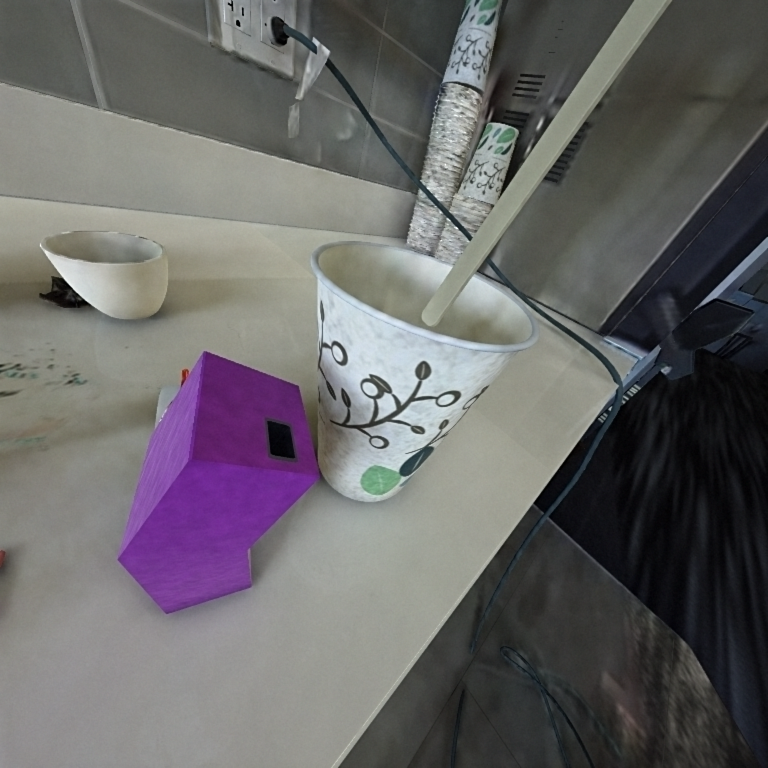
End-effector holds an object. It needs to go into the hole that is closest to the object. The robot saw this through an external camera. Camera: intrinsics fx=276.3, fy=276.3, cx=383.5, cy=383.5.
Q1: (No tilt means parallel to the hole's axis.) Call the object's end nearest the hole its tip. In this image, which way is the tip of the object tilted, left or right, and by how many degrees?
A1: Right, 8 degrees

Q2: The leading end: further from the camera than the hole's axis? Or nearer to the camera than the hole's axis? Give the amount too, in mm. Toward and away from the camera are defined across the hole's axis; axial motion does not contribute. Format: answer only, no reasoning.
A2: 6 mm further

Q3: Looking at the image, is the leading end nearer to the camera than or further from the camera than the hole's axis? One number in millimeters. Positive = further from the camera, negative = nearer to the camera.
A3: 6

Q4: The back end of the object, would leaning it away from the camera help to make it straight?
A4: Yes

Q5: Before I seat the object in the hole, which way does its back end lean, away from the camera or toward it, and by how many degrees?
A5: Toward the camera, by 6 degrees.

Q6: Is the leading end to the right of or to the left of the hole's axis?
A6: Right

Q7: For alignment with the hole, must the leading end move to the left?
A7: Yes
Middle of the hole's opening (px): [280, 439]
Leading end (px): [426, 323]
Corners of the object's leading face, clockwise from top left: [418, 316], [422, 318], [433, 330], [430, 328]
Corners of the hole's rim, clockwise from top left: [267, 420], [289, 426], [295, 458], [270, 454]
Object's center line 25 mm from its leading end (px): [496, 222]
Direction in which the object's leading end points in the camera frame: [-0.52, 0.75, 0.41]
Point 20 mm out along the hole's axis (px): [323, 389]
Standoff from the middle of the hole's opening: 49 mm
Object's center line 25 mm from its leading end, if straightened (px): [507, 235]
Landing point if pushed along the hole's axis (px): [311, 447]
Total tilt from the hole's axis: 10°
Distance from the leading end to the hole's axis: 10 mm
